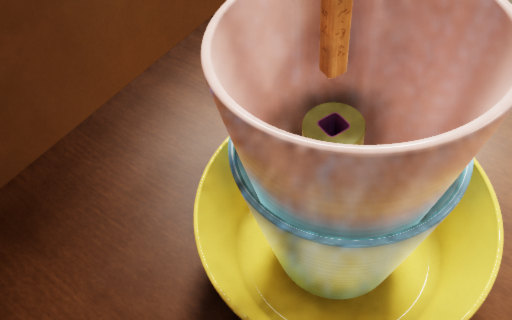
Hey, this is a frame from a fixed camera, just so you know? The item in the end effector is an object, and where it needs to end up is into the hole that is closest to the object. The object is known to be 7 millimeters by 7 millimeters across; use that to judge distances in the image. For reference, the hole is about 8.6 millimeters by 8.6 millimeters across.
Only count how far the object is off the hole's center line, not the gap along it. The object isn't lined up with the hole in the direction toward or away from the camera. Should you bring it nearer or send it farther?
Nearer
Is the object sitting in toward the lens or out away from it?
out
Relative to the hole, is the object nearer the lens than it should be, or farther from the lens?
Farther
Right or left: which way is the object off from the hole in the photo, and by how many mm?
Left, 1.3 mm
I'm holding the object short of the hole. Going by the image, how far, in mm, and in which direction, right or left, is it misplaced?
1.3 mm, left
